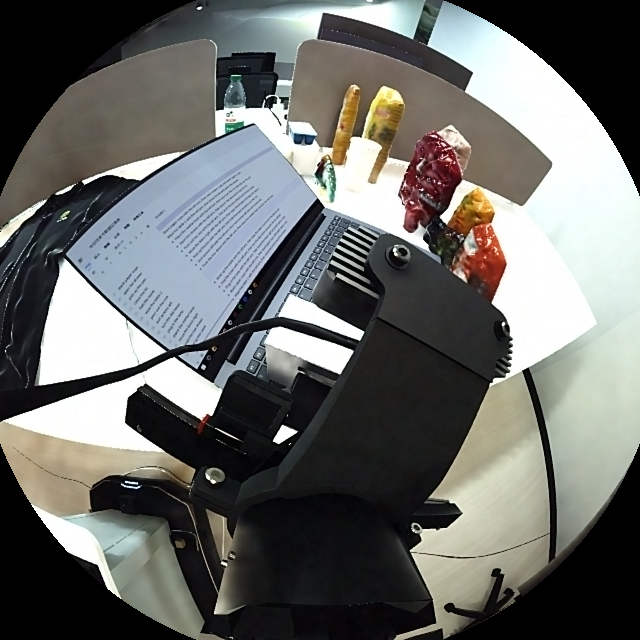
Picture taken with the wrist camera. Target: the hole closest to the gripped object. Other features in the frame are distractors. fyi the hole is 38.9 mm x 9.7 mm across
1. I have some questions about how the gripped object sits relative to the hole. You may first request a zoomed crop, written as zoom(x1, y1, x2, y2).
zoom(270, 350, 370, 450)
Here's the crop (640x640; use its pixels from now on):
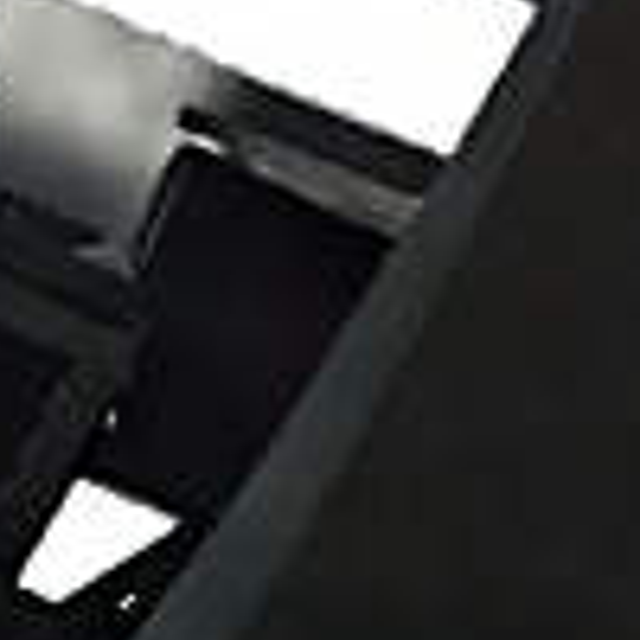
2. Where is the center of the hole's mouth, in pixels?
(333, 179)
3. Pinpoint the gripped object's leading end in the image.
(319, 215)
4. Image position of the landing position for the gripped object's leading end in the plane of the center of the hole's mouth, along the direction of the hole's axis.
(329, 189)
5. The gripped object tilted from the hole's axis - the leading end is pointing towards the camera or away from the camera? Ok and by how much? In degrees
Away, 7°
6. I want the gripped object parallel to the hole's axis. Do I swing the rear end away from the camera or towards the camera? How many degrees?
Away, 7°
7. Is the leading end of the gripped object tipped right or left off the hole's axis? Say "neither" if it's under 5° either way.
neither
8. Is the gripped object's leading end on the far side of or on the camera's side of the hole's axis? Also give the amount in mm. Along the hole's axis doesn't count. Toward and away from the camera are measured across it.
Hard to tell from this view: somewhere between 2.0 mm to the camera's side and 9.0 mm to the far side. I'd look again from closer, or from another side.
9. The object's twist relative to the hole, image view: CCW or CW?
CW
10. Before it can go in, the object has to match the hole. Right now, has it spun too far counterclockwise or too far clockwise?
clockwise
